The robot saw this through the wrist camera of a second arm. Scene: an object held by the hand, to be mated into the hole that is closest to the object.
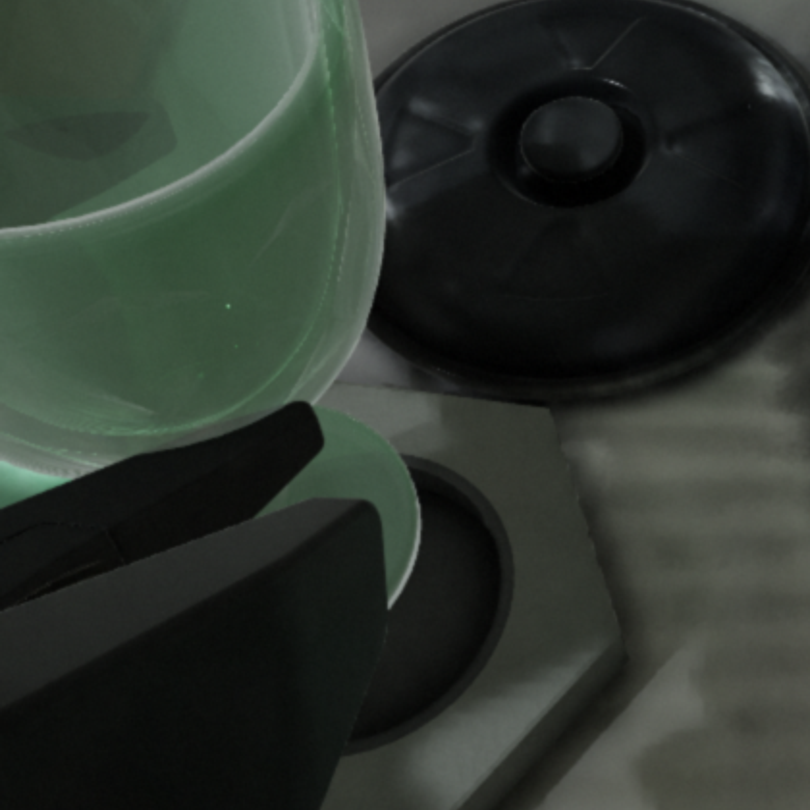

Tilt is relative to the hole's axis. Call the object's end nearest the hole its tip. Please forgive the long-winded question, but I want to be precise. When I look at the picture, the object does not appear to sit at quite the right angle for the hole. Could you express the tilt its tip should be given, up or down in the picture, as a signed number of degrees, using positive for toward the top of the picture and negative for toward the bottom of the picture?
+4°

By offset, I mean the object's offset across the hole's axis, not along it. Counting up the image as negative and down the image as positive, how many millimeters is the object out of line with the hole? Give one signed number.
+1.3 mm

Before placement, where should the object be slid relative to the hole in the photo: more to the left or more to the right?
It should be slid more to the right.

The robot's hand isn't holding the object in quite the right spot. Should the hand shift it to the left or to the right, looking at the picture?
It should shift it to the right.

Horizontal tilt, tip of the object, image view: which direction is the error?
Left
